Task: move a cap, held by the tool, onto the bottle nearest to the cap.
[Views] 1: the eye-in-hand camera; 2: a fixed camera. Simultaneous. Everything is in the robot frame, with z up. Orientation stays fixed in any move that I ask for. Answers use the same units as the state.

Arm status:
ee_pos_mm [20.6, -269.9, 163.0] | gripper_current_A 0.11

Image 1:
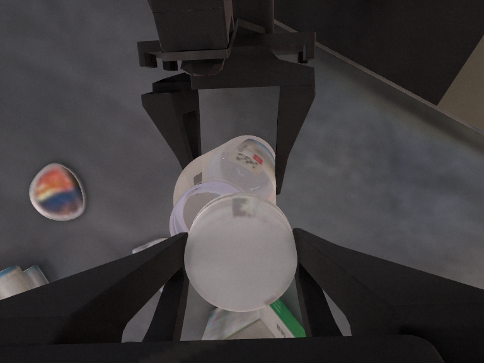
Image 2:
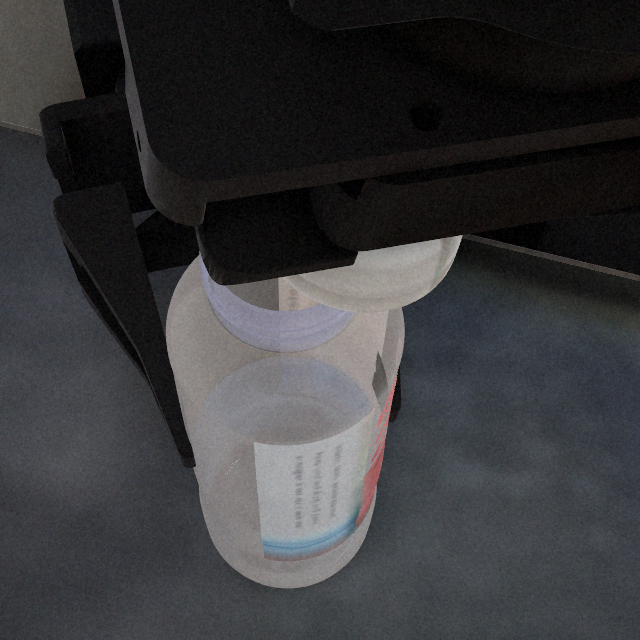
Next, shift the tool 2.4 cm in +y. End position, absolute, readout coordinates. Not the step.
[20.6, -245.9, 163.0]
